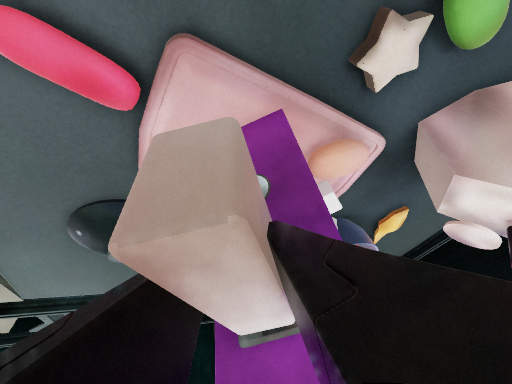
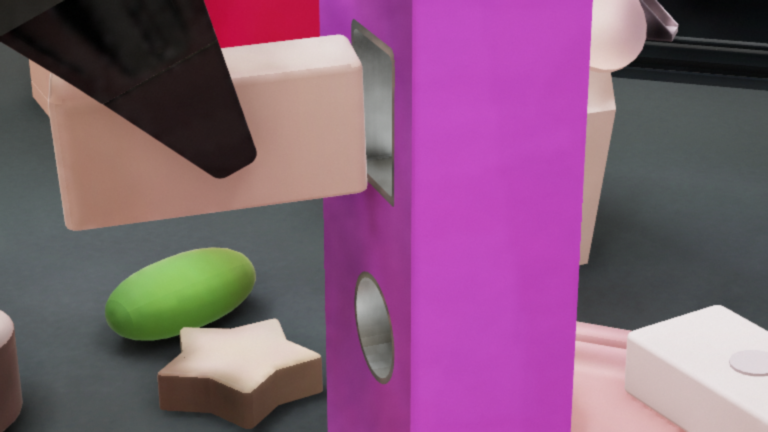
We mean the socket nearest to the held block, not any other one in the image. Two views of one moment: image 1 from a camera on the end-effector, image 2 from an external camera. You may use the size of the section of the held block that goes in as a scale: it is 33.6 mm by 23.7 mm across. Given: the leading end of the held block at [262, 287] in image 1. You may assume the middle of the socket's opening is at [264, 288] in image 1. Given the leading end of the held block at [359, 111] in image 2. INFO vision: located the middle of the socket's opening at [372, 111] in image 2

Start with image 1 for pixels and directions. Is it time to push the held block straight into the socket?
Not yet. Tilt the held block's back end 8° to the left and 4° toward the bottom of the picture, pivoting on its leading end. Then slide it straight in.
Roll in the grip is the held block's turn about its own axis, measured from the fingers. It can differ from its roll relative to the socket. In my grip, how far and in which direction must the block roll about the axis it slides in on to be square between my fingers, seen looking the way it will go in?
3° counterclockwise
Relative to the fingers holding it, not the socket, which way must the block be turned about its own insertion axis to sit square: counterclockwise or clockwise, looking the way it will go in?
Counterclockwise
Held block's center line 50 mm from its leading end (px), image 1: [222, 223]
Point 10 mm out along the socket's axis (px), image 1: [256, 281]
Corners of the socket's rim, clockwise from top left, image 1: [235, 259], [282, 243], [303, 327], [242, 341]
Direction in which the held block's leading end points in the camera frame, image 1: [0.24, 0.66, 0.71]
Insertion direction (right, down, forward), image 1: [0.38, 0.58, 0.72]
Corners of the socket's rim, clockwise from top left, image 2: [353, 24], [392, 58], [392, 200], [354, 160]
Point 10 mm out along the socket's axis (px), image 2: [333, 117]
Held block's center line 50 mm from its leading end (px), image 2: [150, 137]
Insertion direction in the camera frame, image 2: [0.93, -0.15, 0.32]
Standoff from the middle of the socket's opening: 3 mm
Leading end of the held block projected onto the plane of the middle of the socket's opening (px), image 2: [372, 109]
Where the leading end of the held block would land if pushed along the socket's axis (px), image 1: [264, 289]
